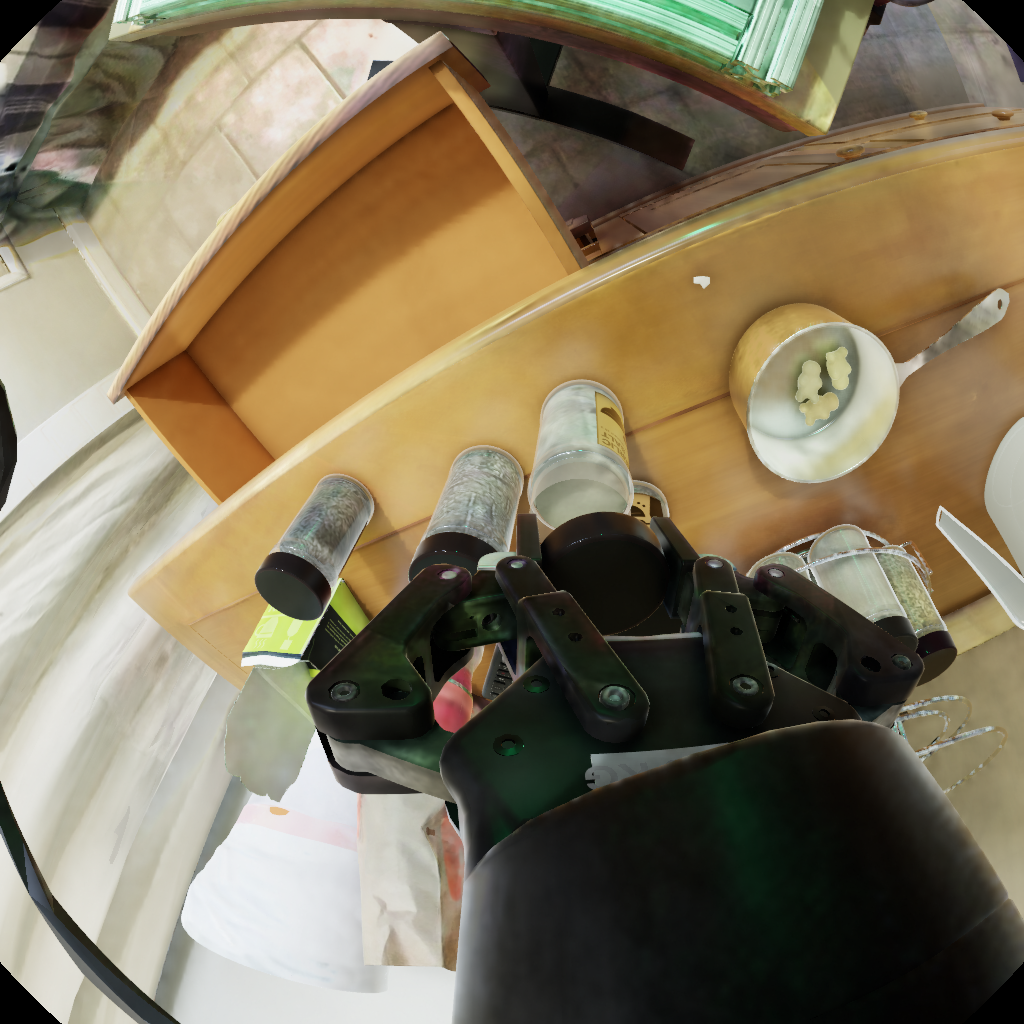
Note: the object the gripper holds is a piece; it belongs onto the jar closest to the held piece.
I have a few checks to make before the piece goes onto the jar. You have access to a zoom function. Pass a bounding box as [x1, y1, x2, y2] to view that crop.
[450, 410, 720, 680]
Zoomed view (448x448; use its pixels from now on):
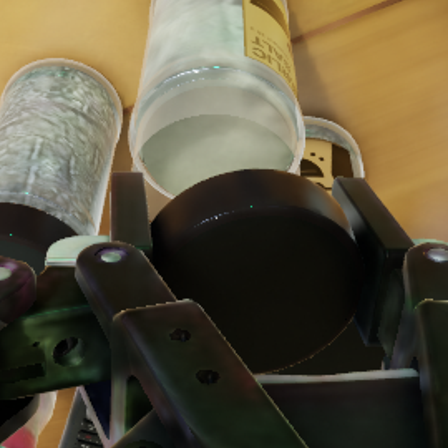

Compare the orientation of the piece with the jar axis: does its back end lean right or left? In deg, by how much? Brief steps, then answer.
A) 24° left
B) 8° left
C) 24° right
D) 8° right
Leading end at [246, 259]
10 mm back along its center line: [253, 291]
If it were straight, that would be at [246, 295]
The difference has a component of 7.2 px right
At about 5.05 px/mm, that's 7.2 / 5.05 = 1.4 mm
Its back end leans asin(1.4 / 10) = 8° that way, so its leading end points left
Answer: D

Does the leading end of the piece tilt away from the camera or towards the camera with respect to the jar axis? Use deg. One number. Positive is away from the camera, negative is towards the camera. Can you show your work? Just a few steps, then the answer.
If it were straight, the piece would be seen about 45° from end-on
It's seen about 40° from end-on
Its back end leans 45 - 40 = 5° towards the camera, so its leading end points away from the camera
Answer: 5

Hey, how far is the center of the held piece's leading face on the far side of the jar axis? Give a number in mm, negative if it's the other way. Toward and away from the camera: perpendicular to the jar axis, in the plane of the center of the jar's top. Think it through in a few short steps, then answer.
Leading end at [246, 259], jar at [216, 149]
Gap along the axis ≈ 38.5 mm
Pushed straight on, it lands at [245, 146]
Its miss has a component of 3.6 px towards the camera
Scale that way ≈ 3.25 px/mm
Offset = 3.6 / 3.25 = 1.1 mm
Answer: -1.1

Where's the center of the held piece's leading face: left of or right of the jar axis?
Right

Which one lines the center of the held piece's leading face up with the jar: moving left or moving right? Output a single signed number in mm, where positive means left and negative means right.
7.0
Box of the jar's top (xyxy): [141, 86, 291, 206]
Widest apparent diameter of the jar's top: 150 px
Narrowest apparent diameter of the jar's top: 119 px
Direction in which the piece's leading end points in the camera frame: [0.00, -0.54, 0.84]
